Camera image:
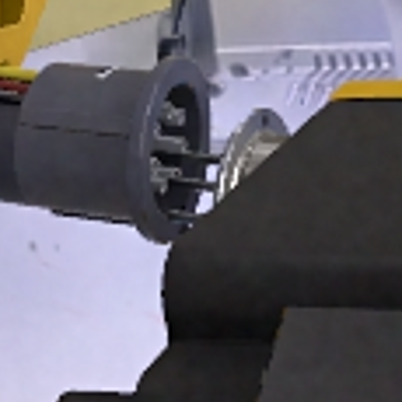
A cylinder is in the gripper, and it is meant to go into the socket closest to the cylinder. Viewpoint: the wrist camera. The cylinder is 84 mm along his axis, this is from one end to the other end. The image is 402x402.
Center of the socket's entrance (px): x=178, y=148
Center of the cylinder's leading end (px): x=185, y=191
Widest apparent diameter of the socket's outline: 134 px
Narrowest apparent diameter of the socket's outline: 48 px
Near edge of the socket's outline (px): x=153, y=144
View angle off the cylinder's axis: 61°
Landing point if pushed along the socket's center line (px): x=177, y=190
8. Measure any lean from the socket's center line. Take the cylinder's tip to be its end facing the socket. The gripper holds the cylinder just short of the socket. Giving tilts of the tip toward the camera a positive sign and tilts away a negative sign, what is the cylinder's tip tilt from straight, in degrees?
-7°
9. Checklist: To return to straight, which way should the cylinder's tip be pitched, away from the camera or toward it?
The tip should be pitched 7° toward the camera.
